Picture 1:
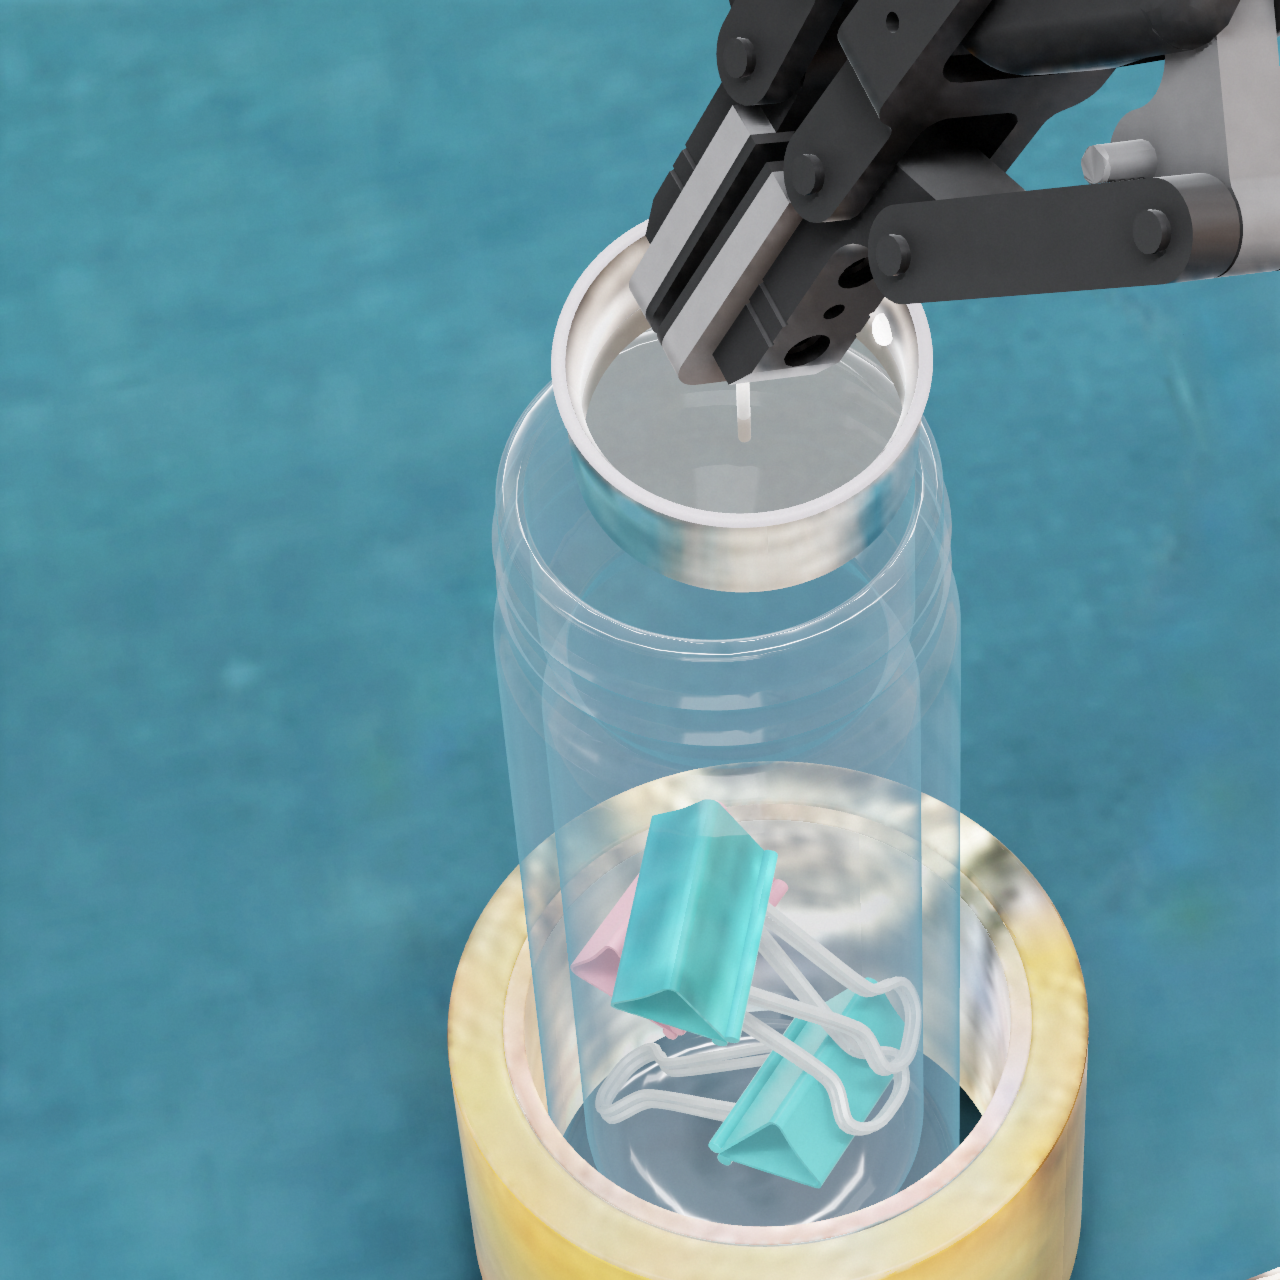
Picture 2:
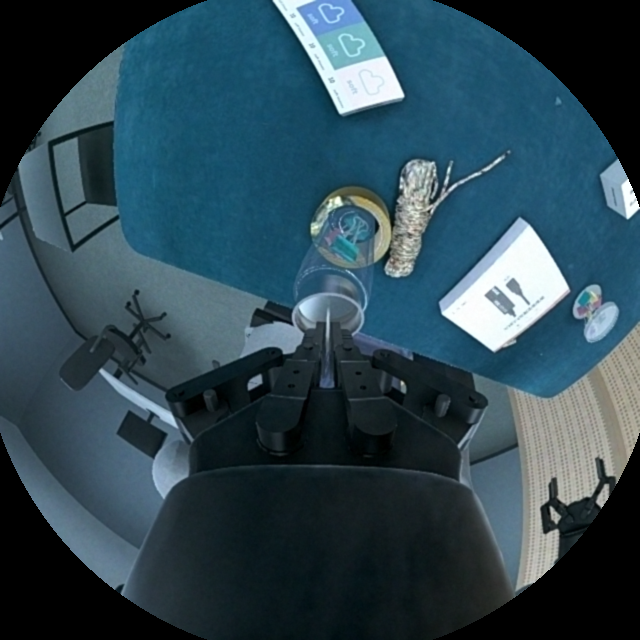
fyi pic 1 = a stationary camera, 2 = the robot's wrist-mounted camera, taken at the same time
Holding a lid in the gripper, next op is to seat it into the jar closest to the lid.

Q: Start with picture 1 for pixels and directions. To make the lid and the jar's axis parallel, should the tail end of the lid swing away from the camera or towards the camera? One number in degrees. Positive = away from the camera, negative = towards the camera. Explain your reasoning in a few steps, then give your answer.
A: Leading end at (744, 439)
10 mm back along its center line: (743, 402)
If it were straight, that would be at (742, 391)
The difference has a component of 10.3 px towards the camera
At about 5.63 px/mm, that's 10.3 / 5.63 = 1.8 mm
Its tail end leans asin(1.8 / 10) = 10° that way, so its leading end points away from the camera
Answer: 10
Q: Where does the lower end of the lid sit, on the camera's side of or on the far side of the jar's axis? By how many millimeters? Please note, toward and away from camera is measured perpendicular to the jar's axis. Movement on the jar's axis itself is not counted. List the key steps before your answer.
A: Picture 1: leading end at (744, 439), jar at (718, 481)
Picture 2: leading end at (328, 299), jar at (330, 298)
Let g be the gap along the axis, d the offset away from picture 1's camera, and s the offset to the right in picture 1
s ≈ 3.9 mm
In picture 1 it looks 5.5 mm out along the axis: 0.64 g + 0.77 d = 5.5
In picture 2 it looks -1.1 mm across the axis (right is positive): -0.98 d + 0.21 s = -1.1
Solving: g = 6.2 mm, d = 2.0 mm
Answer: Far side, 2.0 mm
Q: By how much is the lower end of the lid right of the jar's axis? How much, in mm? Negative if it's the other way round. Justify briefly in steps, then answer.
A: Leading end at (744, 439), jar at (718, 481)
Gap along the axis ≈ 6.3 mm
Pushed straight in, it lands at (746, 468)
Its miss has a component of 28.1 px right
Scale that way ≈ 7.29 px/mm
Offset = 28.1 / 7.29 = 3.9 mm
Answer: 3.9
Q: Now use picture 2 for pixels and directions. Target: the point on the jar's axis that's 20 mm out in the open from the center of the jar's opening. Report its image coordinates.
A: (325, 315)
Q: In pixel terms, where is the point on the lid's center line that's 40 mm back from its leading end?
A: (327, 341)
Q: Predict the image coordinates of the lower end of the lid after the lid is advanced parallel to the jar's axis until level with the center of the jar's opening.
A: (329, 294)
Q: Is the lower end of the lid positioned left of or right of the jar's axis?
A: Left
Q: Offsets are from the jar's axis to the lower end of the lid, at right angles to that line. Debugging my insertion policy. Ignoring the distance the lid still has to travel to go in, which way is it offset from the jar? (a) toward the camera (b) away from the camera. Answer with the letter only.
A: a
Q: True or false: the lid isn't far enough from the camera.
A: True
